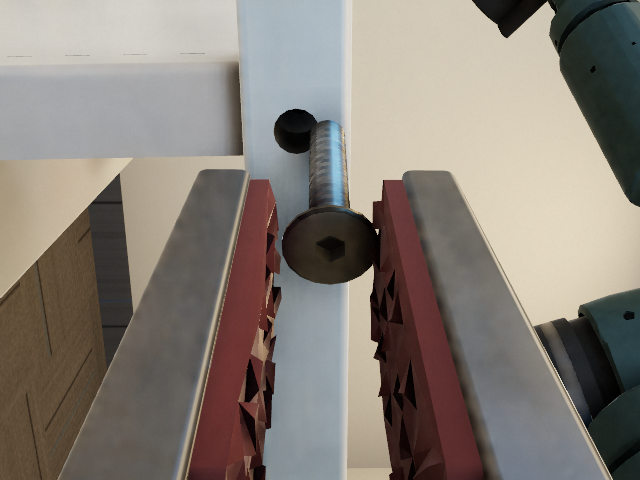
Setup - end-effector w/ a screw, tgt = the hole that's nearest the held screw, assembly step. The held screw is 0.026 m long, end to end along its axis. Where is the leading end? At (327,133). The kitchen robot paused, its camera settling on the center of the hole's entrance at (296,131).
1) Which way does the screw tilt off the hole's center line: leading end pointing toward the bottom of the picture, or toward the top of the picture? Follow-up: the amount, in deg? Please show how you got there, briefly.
Leading end at (327,133)
20 mm back along its center line: (329,217)
If it were straight, that would be at (333,179)
The difference has a component of 40.5 px toward the bottom of the picture
At about 8.52 px/mm, that's 40.5 / 8.52 = 4.8 mm
Its rear end leans asin(4.8 / 20) = 14° that way, so its leading end points toward the top of the picture
Final answer: Up, 14°

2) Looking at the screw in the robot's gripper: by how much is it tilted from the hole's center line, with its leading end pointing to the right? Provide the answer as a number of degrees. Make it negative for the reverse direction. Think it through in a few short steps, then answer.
Leading end at (327,133)
20 mm back along its center line: (329,217)
If it were straight, that would be at (333,179)
The difference has a component of 3.2 px to the left
At about 9.02 px/mm, that's 3.2 / 9.02 = 0.4 mm
Its rear end leans asin(0.4 / 20) = 1° that way, so its leading end points to the right
Final answer: 1

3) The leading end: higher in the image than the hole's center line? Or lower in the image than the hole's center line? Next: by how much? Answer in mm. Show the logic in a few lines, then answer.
Leading end at (327,133), hole at (296,131)
Gap along the axis ≈ 2.6 mm
Pushed straight in, it lands at (326,129)
Its miss has a component of 2.2 px toward the top of the picture
Scale that way ≈ 7.04 px/mm
Offset = 2.2 / 7.04 = 0.3 mm
Final answer: Higher, 0.3 mm
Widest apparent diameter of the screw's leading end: 35 px
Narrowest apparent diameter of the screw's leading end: 31 px
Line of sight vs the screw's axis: 28°
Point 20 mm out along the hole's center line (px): (294,174)
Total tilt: 14°
